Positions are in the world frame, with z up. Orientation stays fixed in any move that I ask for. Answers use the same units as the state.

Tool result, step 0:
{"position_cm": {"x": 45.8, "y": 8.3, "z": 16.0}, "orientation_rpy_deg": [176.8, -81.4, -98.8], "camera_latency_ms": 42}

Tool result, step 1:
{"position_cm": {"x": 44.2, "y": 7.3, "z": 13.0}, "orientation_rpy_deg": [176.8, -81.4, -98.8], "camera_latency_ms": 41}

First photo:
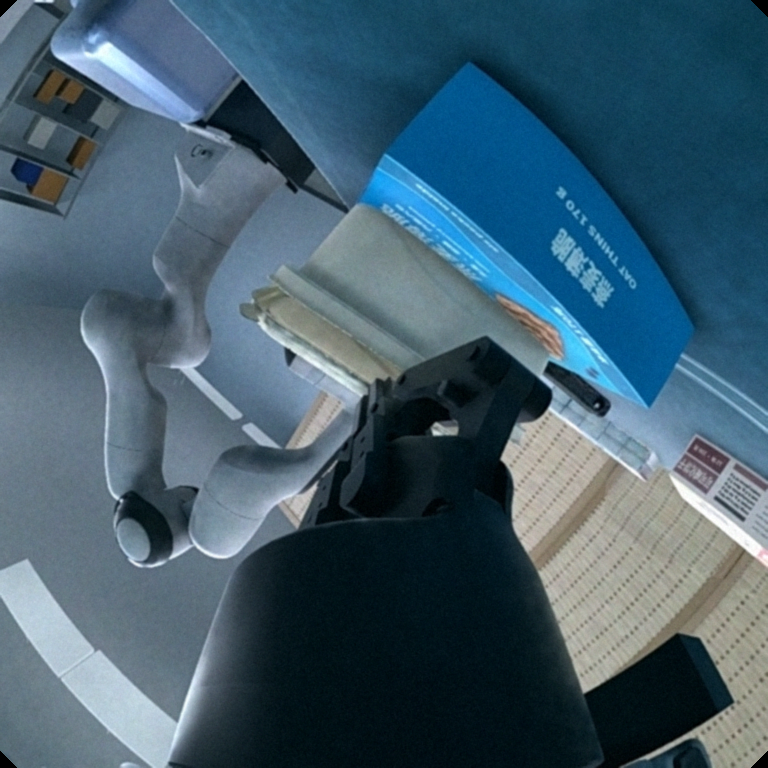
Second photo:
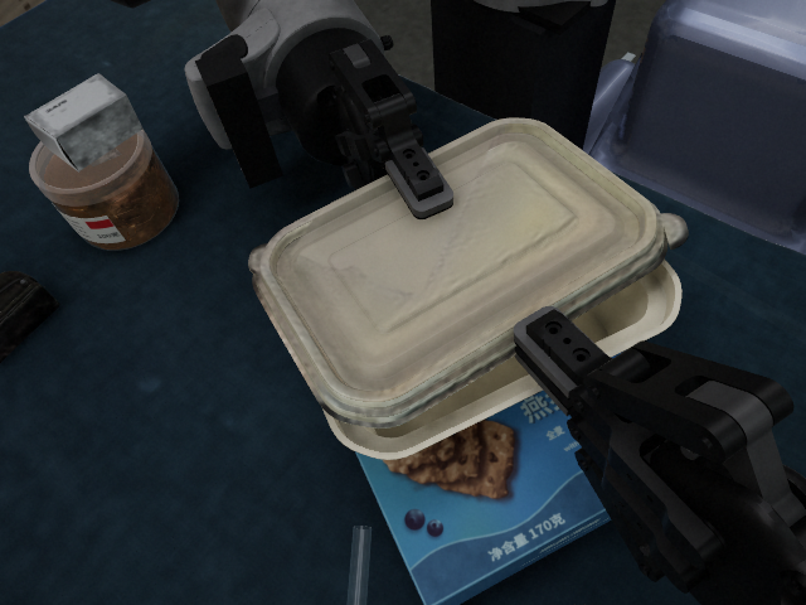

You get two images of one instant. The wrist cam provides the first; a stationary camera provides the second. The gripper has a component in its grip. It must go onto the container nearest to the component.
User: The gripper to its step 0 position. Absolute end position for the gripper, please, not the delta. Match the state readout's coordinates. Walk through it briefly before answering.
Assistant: Now at {"x": 44.2, "y": 7.3, "z": 13.0}
Move by {"x": 1.6, "y": 1.0, "z": 3.0}
x: 44.2 + 1.6 = 45.8
y: 7.3 + 1.0 = 8.3
z: 13.0 + 3.0 = 16.0
Final answer: {"x": 45.8, "y": 8.3, "z": 16.0}
